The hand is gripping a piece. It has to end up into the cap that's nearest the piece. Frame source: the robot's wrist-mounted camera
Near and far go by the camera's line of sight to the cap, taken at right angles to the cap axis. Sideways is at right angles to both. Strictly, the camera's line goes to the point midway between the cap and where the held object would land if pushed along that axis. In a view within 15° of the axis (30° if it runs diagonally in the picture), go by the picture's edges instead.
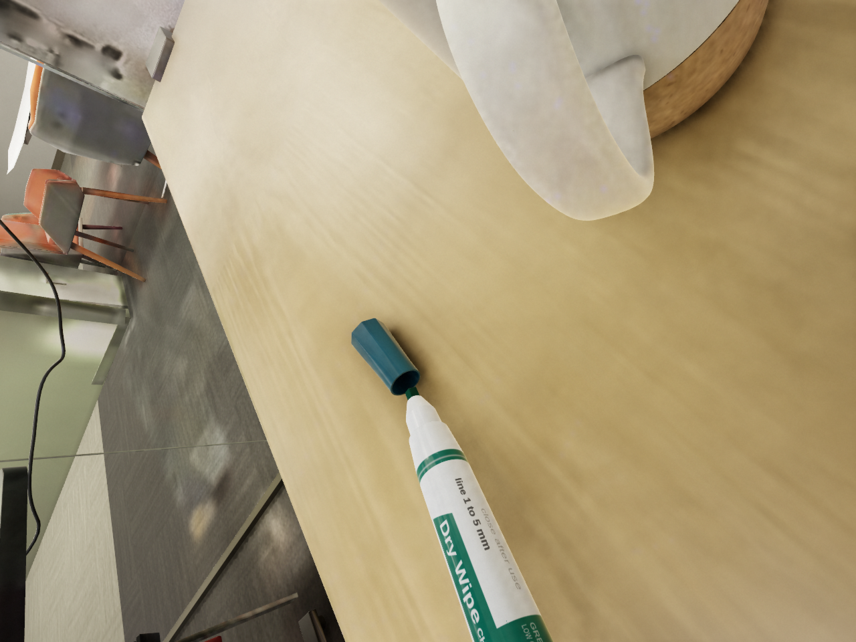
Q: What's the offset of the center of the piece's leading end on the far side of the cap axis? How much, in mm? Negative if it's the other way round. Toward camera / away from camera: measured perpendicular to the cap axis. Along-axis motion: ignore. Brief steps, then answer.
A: Leading end at (411, 387), cap at (405, 382)
Gap along the axis ≈ 5.3 mm
Pushed straight in, it lands at (404, 379)
Its miss has a component of 3.3 px closer to the camera
Scale that way ≈ 1.33 px/mm
Offset = 3.3 / 1.33 = 2.5 mm
Answer: -2.5
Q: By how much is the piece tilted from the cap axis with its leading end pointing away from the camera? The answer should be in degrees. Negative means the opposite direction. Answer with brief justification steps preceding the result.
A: If it were straight, the piece would be seen about 58° from end-on
It's seen about 49° from end-on
Its tail end leans 58 - 49 = 9° closer to the camera, so its leading end points farther from the camera
Answer: 9
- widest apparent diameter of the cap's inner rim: 31 px
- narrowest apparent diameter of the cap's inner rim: 17 px
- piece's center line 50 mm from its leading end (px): (456, 498)
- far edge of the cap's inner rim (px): (410, 389)
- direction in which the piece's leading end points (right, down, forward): [-0.32, -0.59, 0.74]
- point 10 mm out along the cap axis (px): (418, 399)
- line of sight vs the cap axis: 57°
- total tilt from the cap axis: 16°
